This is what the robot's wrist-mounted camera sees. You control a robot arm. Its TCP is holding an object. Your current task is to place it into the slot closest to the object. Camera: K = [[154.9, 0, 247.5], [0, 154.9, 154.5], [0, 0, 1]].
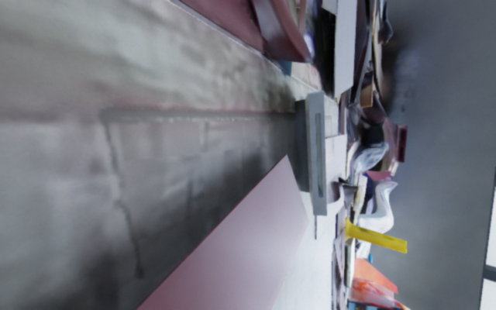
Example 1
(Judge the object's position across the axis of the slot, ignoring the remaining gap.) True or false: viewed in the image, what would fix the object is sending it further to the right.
True
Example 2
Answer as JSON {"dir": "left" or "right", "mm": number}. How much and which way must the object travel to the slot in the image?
{"dir": "right", "mm": 21.4}
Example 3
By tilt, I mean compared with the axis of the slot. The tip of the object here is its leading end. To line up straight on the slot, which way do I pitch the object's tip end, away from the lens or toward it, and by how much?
Away from the lens, 9°
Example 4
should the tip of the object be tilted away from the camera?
yes
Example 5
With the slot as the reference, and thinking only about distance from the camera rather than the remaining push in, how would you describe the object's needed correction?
Closer to the camera
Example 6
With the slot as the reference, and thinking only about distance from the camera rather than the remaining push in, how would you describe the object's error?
Further from the camera than the target
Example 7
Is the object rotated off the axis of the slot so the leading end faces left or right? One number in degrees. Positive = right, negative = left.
23
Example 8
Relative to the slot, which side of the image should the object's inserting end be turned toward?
Left
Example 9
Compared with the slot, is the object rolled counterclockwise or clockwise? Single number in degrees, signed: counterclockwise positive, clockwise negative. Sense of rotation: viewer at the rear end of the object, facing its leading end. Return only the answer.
11
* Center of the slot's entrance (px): x=319, y=157
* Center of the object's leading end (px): x=298, y=189
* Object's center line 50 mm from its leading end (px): x=269, y=237
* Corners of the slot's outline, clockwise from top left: x=315, y=113, x=320, y=113, x=323, y=197, x=318, y=197
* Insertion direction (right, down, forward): [0.29, -0.23, 0.93]
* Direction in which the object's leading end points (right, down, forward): [0.59, -0.43, 0.68]
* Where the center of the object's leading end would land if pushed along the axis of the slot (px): x=298, y=186
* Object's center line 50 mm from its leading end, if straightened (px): x=299, y=230
